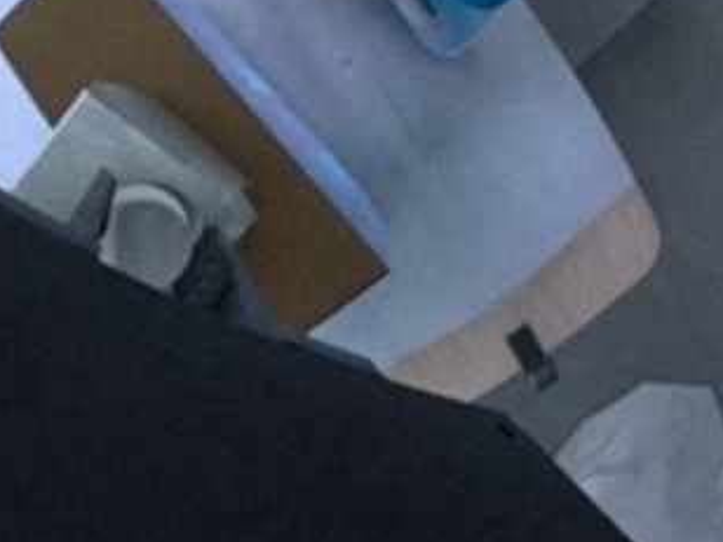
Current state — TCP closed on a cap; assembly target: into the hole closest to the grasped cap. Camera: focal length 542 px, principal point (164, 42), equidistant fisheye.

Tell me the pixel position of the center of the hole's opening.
(152, 229)
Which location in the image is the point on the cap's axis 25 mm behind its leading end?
(140, 258)
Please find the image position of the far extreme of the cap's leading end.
(142, 269)
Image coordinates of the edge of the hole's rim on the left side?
(103, 230)
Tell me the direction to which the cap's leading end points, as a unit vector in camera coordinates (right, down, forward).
[-0.03, -0.02, 1.00]
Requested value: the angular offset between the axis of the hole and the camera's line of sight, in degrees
21.1 degrees
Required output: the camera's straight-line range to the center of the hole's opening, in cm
19.6 cm
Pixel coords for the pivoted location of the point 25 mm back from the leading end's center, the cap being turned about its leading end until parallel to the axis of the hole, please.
(141, 258)
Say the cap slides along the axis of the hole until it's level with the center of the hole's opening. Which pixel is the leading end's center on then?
(141, 221)
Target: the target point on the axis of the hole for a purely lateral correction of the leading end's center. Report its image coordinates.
(153, 237)
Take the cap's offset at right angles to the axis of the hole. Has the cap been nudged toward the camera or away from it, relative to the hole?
Toward it
